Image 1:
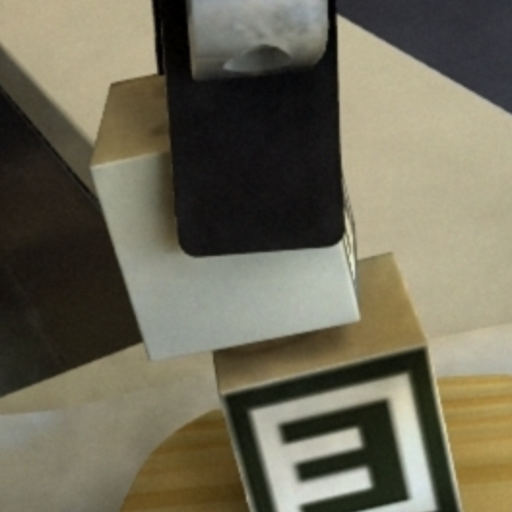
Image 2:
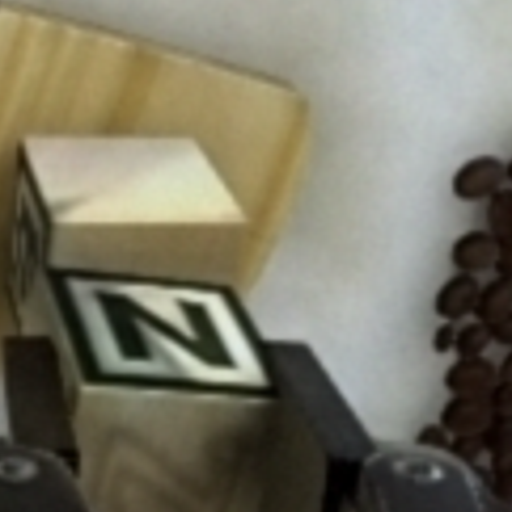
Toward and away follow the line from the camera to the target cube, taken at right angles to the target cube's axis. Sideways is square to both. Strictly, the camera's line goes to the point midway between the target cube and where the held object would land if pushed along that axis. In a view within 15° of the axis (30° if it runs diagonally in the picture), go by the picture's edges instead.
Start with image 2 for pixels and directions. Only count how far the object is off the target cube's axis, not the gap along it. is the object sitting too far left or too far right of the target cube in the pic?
too far left
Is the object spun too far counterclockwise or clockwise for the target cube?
Clockwise
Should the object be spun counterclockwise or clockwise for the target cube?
Counterclockwise
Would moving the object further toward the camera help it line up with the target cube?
Yes
